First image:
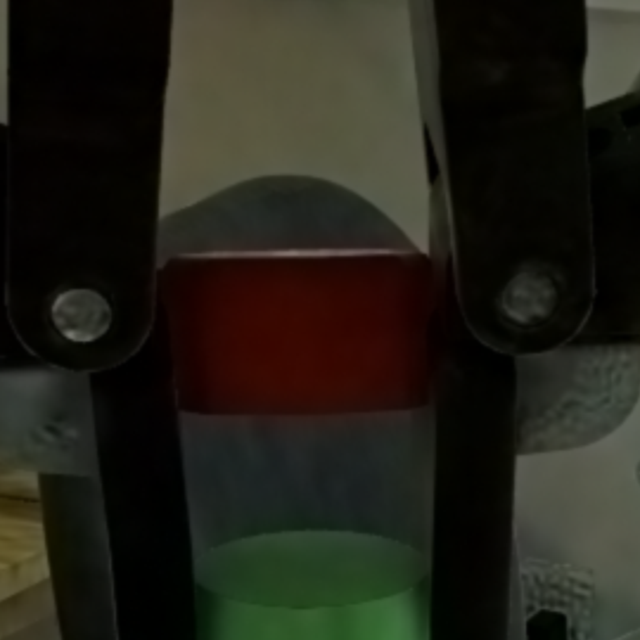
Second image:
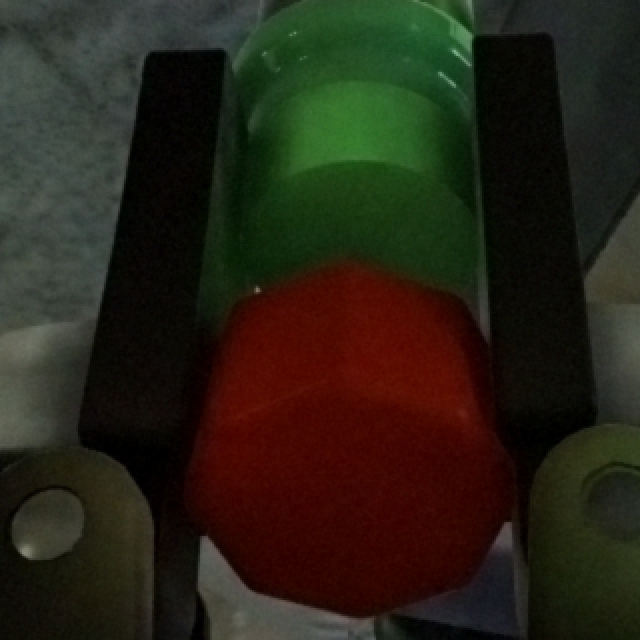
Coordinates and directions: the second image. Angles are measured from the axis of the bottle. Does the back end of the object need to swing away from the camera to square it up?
Yes
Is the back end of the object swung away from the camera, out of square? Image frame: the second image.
No
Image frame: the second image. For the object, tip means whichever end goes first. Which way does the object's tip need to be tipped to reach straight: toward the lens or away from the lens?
Toward the lens, by 11.3°.
